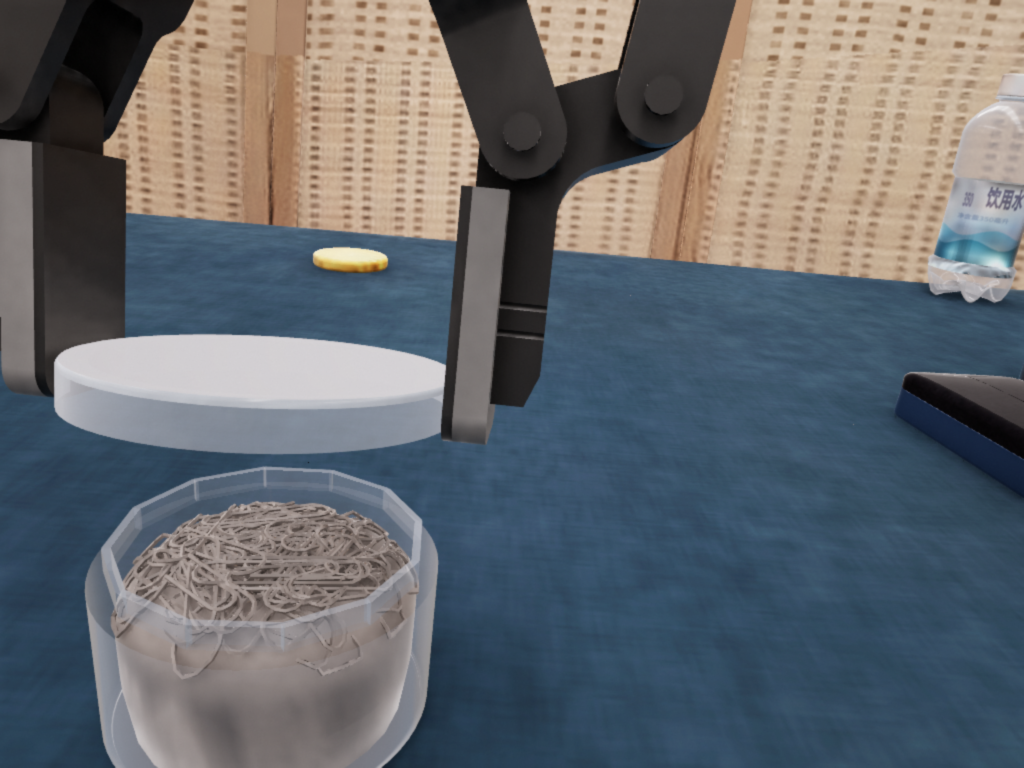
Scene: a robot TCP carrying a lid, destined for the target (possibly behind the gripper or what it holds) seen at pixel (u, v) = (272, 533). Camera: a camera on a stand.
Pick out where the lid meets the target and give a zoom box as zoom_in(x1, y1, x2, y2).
zoom_in(0, 168, 600, 768)
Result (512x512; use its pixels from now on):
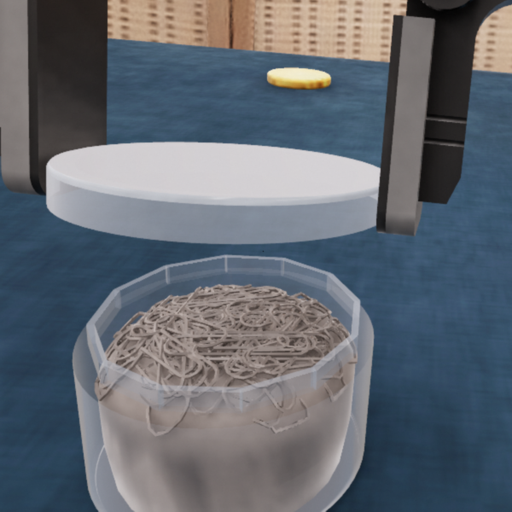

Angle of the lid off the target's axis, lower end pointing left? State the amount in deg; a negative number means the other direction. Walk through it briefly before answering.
Lower end at (229, 200)
10 mm back along its center line: (231, 148)
If it were straight, that would be at (229, 150)
The difference has a component of 2.7 px right
At about 5.63 px/mm, that's 2.7 / 5.63 = 0.5 mm
Its top leans asin(0.5 / 10) = 3° that way, so its lower end points left
Answer: +3

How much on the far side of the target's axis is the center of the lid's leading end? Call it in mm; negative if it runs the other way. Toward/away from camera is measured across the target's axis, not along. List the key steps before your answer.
Lower end at (229, 200), target at (232, 311)
Gap along the axis ≈ 25.6 mm
Pushed straight on, it lands at (230, 318)
Its miss has a component of 6.6 px toward the camera
Scale that way ≈ 2.55 px/mm
Offset = 6.6 / 2.55 = 2.6 mm
Answer: -2.6

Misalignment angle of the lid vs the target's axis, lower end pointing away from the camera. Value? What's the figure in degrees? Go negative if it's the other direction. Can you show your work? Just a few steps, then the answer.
Lower end at (229, 200)
10 mm back along its center line: (231, 148)
If it were straight, that would be at (229, 150)
The difference has a component of 2.6 px away from the camera
At about 1.61 px/mm, that's 2.6 / 1.61 = 1.6 mm
Its top leans asin(1.6 / 10) = 9° that way, so its lower end points toward the camera
Answer: -9

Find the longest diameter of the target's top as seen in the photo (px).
273

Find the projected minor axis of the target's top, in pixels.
136

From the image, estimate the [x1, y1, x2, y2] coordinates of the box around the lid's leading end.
[47, 172, 386, 243]

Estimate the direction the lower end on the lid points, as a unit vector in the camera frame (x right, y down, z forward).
[-0.09, 0.98, 0.17]
